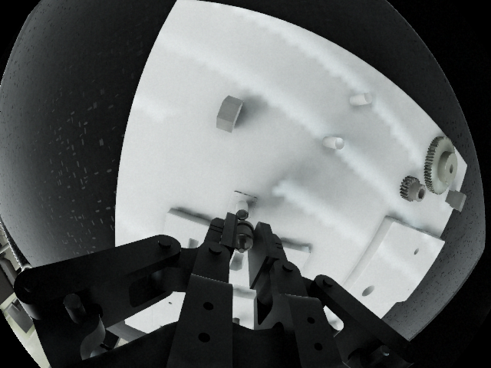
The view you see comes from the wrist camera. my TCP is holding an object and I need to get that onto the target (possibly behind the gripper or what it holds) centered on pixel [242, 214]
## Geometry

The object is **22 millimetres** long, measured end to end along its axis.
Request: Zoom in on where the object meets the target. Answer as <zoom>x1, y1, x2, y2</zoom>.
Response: <zoom>210, 180, 310, 280</zoom>
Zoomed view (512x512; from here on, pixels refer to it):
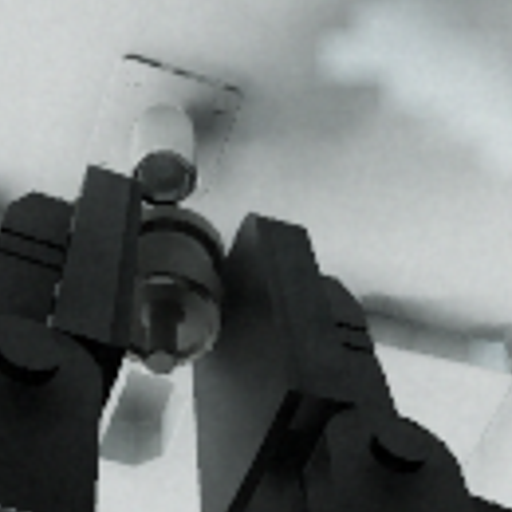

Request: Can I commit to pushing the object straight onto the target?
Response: No. Swing the object's tail end 3 degrees nearer to the camera, pivoting on its leading end. Move the object 9.4 mm nearer to the camera. Then guide it straight on.
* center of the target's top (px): (163, 178)
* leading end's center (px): (166, 253)
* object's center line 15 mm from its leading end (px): (162, 324)
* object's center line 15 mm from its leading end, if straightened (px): (167, 318)
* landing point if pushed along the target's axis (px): (166, 244)
